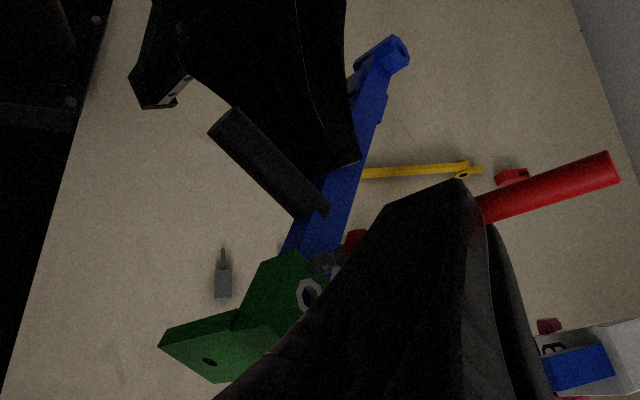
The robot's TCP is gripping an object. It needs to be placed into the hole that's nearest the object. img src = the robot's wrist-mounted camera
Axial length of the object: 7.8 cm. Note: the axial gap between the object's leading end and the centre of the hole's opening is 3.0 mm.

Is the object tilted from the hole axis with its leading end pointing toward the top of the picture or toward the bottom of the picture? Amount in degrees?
0°

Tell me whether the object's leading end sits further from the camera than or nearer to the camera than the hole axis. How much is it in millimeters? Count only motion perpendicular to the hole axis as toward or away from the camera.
0 mm

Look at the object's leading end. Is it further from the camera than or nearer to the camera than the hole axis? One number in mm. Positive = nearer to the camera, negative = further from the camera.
0

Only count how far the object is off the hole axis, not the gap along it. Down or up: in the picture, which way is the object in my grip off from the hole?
up

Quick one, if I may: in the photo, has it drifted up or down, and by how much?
Up, 8 mm

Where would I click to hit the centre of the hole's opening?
(310, 297)

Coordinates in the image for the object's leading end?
(308, 268)

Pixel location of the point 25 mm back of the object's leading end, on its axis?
(377, 245)

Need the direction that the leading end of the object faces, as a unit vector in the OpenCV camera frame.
[-0.72, 0.33, 0.61]

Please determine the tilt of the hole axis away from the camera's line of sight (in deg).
47°

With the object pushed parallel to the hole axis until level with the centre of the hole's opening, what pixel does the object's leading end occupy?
(301, 270)

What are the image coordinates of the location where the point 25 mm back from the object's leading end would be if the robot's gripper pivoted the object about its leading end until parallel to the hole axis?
(377, 245)
